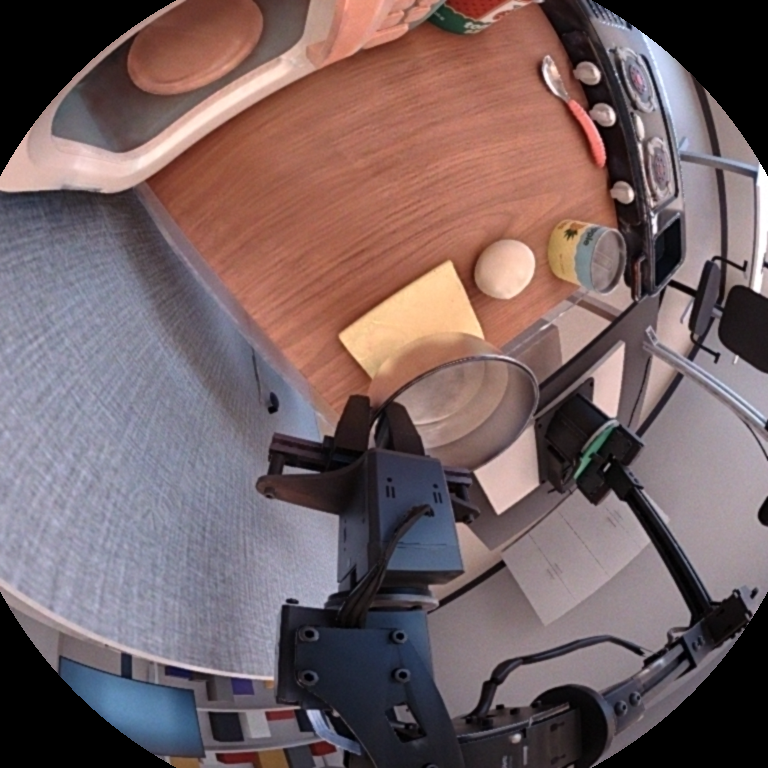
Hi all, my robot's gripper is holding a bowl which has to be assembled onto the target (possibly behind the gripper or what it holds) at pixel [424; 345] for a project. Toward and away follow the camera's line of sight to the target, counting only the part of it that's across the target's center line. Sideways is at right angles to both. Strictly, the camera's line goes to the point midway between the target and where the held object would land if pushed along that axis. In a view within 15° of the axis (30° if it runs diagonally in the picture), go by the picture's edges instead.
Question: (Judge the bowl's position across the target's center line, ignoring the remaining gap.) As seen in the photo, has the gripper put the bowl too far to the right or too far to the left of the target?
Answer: It has put it too far to the left.
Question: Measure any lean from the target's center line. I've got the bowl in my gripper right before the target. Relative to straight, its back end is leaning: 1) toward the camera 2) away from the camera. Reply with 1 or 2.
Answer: 2
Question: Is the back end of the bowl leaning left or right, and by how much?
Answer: Left, 10°
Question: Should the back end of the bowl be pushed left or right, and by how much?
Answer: Right, 10°
